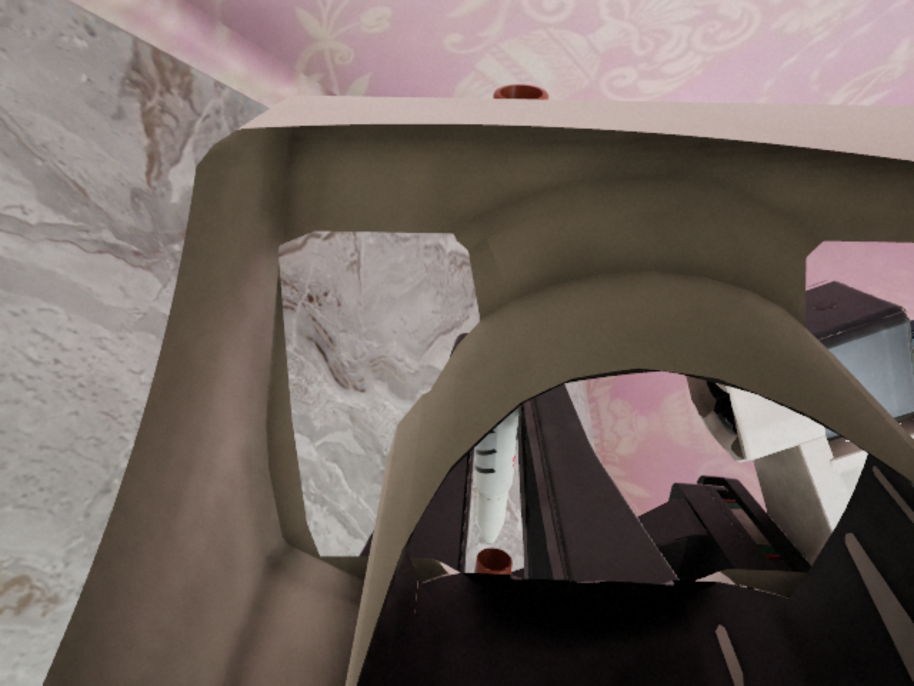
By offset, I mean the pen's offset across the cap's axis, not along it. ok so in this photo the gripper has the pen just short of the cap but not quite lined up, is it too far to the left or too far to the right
too far to the left
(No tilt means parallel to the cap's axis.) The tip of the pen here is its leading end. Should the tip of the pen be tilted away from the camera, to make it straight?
No
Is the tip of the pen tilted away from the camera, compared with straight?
Yes
